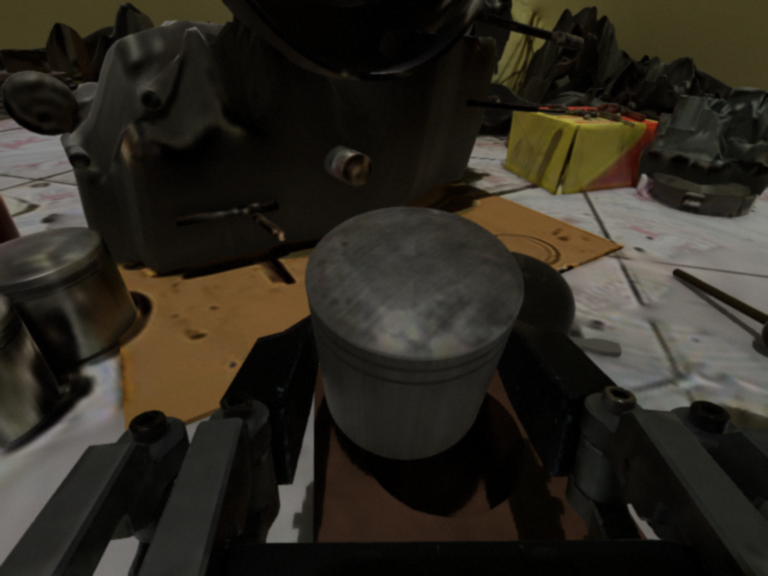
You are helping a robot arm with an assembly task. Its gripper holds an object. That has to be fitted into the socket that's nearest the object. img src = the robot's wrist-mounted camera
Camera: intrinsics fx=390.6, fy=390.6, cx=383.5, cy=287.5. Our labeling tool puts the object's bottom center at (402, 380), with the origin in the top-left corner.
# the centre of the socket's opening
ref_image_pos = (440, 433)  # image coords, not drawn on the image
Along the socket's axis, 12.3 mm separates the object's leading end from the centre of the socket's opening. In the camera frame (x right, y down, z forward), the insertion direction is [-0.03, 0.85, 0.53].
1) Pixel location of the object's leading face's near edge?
(389, 458)

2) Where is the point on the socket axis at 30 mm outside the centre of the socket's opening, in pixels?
(451, 368)

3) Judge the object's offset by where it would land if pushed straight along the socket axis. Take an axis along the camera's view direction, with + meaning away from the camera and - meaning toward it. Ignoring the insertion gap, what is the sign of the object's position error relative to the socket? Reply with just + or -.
+

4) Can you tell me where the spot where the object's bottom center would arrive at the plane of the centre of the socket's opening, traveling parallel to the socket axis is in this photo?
(400, 404)

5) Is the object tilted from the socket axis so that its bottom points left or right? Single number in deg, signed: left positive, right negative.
1

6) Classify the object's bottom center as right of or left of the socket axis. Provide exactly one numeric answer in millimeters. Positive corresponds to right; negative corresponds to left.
-15.1

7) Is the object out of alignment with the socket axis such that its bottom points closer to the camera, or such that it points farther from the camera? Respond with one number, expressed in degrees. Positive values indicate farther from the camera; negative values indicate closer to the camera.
14

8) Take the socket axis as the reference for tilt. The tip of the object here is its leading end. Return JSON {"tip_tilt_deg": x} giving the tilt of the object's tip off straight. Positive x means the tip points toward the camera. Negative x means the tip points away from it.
{"tip_tilt_deg": -14}

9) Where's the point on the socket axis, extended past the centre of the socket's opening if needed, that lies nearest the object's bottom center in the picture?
(445, 408)
